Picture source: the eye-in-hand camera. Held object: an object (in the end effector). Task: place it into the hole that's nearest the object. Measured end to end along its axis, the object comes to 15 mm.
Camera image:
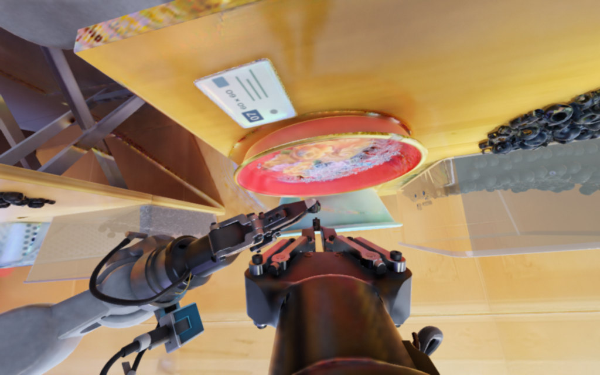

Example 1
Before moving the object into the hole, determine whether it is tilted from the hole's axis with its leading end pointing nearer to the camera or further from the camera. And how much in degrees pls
Unclear from this view: somewhere between 22° nearer and 12° further. A closer look or another angle would help.
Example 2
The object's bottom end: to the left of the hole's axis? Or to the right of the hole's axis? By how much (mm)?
2.0 mm right
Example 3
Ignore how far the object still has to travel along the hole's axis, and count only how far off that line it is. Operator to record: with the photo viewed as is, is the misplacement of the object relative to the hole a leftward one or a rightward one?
Rightward
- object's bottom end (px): (316, 217)
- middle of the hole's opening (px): (313, 212)
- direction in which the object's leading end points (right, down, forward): [-0.03, -0.96, 0.28]
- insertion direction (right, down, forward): [-0.09, -0.97, 0.23]
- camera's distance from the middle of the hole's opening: 24.0 cm
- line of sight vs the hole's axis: 84°
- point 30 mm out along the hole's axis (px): (316, 239)
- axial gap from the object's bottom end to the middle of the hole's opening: 6.2 mm
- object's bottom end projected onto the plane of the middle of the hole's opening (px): (315, 212)
